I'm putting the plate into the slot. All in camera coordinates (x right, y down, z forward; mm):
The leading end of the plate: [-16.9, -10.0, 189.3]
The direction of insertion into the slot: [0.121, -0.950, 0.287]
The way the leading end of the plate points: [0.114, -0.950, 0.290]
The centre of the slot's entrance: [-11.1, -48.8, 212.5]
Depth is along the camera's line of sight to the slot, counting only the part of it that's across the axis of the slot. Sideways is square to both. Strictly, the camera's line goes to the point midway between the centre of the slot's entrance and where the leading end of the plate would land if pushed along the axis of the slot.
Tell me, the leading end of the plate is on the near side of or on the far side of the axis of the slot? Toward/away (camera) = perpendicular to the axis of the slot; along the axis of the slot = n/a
near side
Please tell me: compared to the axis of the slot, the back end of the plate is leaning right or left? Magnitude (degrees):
0°
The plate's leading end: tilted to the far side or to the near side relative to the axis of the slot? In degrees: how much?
0°
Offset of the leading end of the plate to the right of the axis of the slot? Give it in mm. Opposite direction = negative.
-1.9
